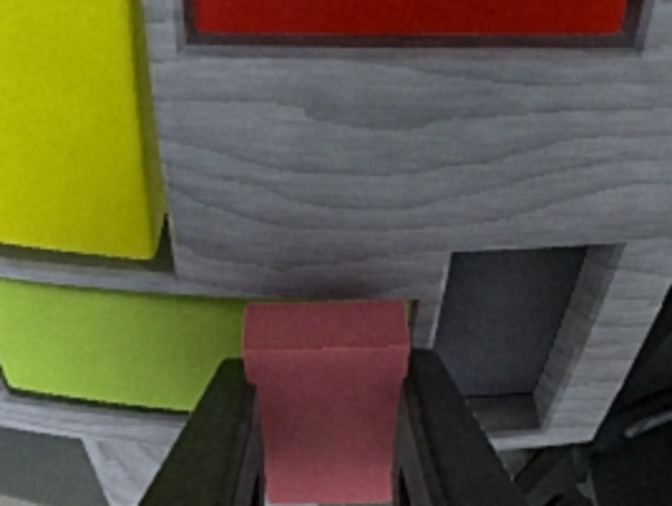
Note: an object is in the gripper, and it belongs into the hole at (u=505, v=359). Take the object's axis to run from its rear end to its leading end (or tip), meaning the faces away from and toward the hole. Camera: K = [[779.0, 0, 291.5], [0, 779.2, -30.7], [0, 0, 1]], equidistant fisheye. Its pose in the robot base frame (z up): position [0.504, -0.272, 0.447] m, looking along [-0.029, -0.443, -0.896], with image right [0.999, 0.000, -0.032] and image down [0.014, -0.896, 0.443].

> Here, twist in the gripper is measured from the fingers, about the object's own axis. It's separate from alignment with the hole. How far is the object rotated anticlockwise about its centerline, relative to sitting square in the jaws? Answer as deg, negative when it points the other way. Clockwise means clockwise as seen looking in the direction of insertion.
1
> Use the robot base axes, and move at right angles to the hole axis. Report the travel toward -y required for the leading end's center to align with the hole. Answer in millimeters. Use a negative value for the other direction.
-3
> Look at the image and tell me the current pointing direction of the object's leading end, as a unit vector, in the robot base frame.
[-0.01, -0.01, -1.00]
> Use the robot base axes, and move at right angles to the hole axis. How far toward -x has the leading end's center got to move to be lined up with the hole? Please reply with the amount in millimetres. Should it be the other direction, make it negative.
-25
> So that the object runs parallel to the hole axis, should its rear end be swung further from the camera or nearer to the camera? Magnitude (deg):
0°
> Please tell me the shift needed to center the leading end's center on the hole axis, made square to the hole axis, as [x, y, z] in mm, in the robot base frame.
[24.7, 3.2, 0.0]
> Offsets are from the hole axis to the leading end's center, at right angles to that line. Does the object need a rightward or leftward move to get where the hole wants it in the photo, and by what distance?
Rightward, 25 mm
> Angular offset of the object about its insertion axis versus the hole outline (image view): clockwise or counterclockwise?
counterclockwise
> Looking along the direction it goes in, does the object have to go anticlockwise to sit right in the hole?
No
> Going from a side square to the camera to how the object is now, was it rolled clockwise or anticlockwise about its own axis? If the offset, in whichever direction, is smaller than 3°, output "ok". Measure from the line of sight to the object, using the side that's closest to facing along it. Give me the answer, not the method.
ok
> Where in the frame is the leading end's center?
(327, 395)
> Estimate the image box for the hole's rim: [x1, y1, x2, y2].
[409, 244, 623, 441]
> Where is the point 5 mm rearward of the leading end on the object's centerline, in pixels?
(328, 425)
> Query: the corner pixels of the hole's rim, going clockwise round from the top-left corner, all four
(449, 253), (623, 244), (543, 433), (409, 441)
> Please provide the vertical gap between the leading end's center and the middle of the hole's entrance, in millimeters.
3
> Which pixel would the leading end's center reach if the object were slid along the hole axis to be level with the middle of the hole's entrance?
(327, 376)
